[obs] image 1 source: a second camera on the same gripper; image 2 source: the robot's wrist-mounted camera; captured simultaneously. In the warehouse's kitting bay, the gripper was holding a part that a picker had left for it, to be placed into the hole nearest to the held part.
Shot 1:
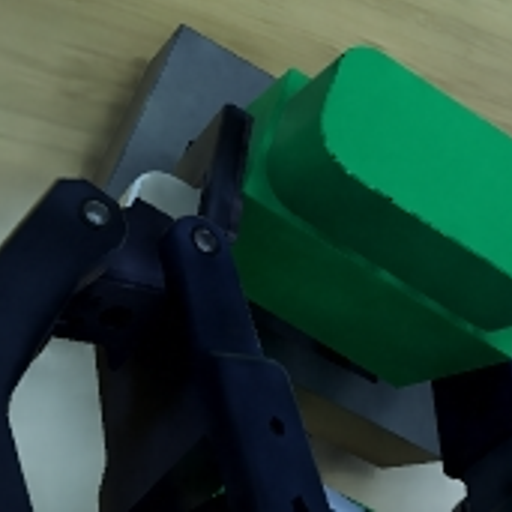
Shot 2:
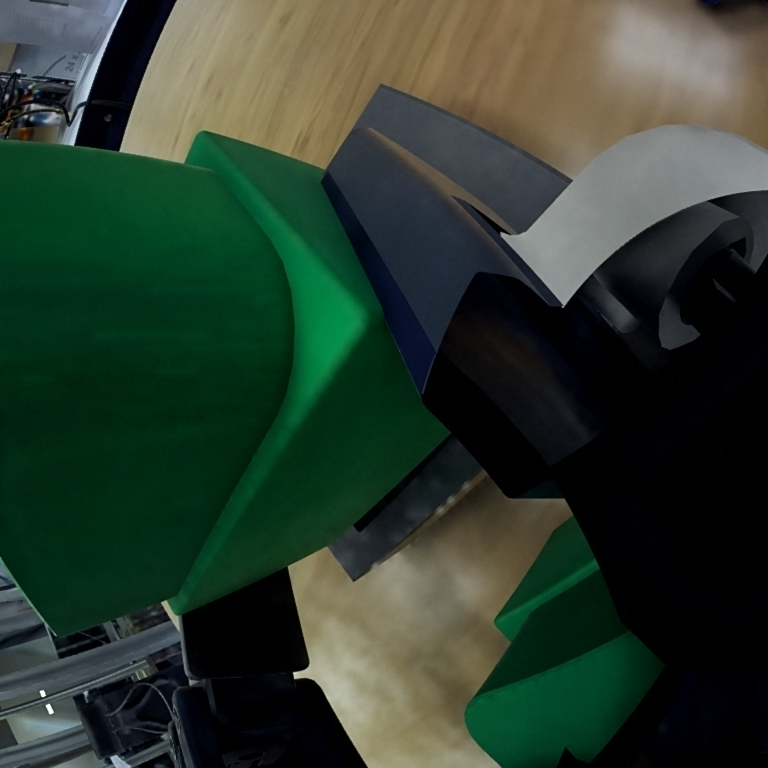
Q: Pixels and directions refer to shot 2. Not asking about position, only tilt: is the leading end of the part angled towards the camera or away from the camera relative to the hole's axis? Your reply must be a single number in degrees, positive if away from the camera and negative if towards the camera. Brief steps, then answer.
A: If it were straight, the part would be seen about 42° from end-on
It's seen about 41° from end-on
Its rear end leans 42 - 41 = 1° towards the camera, so its leading end points away from the camera
=> 1
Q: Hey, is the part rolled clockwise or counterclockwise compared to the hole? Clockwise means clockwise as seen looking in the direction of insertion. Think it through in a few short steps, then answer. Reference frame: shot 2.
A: Across its leading end, its midline runs from (318, 339) to (414, 468)
Matched to the hole, that would run from (316, 342) to (417, 465)
So it's rolled about 3° clockwise
=> Clockwise
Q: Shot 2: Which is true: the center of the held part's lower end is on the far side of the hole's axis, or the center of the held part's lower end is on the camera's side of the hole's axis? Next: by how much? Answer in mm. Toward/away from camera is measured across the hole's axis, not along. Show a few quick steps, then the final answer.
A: Shot 2: leading end at (362, 399), hole at (386, 390)
Shot 1: leading end at (303, 255), hole at (280, 257)
Let g be the gap along the axis, d the offset away from shot 2's camera, and s the offset downward in shot 2
s ≈ 0.8 mm
In shot 2 it looks 4.6 mm out along the axis: 0.62 g + 0.79 d - 0.01 s = 4.6
In shot 1 it looks 2.2 mm across the axis (down is positive): -1.0 d + 0.1 s = 2.2
Solving: g = 10.1 mm, d = -2.1 mm
=> Camera's side, 2.1 mm
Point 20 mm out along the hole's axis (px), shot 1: (322, 234)
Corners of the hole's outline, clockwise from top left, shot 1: (190, 137), (397, 253), (377, 385), (140, 261)
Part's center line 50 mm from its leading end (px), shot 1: (437, 185)
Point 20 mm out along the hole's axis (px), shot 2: (313, 404)
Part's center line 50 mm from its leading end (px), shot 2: (61, 455)
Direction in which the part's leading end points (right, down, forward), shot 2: [0.61, -0.10, 0.79]
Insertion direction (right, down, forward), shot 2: [0.61, -0.10, 0.79]
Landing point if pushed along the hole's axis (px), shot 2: (395, 392)
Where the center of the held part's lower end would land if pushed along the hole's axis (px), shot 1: (282, 266)
